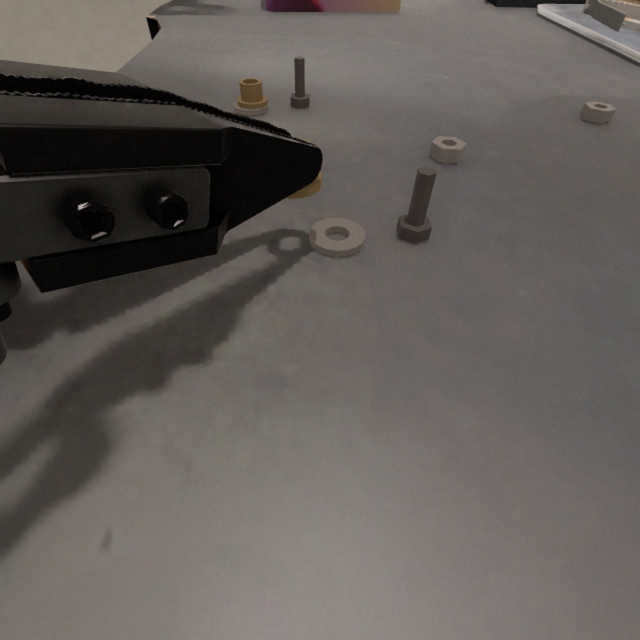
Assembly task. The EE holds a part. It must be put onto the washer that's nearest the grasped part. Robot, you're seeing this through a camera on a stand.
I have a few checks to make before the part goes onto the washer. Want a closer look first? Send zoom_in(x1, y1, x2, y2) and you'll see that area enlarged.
zoom_in(200, 80, 430, 310)
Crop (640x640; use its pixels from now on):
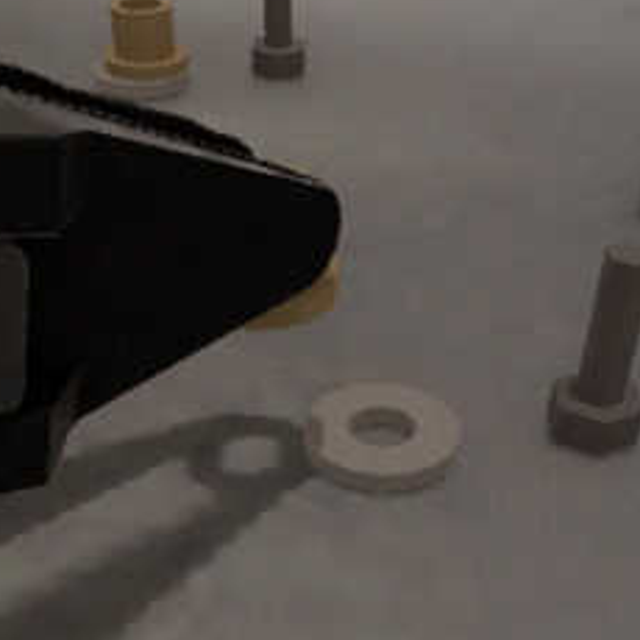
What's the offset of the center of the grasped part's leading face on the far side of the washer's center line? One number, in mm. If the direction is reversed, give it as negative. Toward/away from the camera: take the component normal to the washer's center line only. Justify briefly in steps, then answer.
Bottom at (261, 289), washer at (381, 426)
Gap along the axis ≈ 15.9 mm
Pushed straight on, it lands at (266, 440)
Its miss has a component of 15.5 px toward the camera
Scale that way ≈ 5.88 px/mm
Offset = 15.5 / 5.88 = 2.6 mm
=> -2.6
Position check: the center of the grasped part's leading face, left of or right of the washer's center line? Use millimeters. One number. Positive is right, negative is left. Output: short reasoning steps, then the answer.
Bottom at (261, 289), washer at (381, 426)
Gap along the axis ≈ 15.9 mm
Pushed straight on, it lands at (266, 440)
Its miss has a component of 114.9 px left
Scale that way ≈ 9.99 px/mm
Offset = 114.9 / 9.99 = 11.5 mm
=> -11.5
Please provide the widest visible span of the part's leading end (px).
157
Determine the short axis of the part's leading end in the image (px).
77
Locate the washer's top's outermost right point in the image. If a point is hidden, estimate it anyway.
(461, 427)
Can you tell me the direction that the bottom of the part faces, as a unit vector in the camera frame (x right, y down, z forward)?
[0.00, 0.68, 0.74]
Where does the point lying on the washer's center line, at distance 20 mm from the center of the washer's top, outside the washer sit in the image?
(393, 232)
